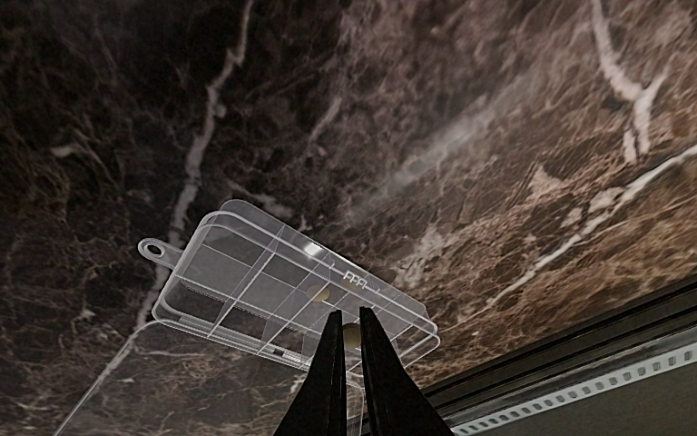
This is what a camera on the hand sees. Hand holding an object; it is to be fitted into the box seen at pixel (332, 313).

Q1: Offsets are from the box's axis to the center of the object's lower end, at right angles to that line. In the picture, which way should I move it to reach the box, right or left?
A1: left
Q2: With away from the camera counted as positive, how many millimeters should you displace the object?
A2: -10 mm
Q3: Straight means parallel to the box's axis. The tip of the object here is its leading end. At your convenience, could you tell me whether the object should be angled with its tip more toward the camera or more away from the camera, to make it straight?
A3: Toward
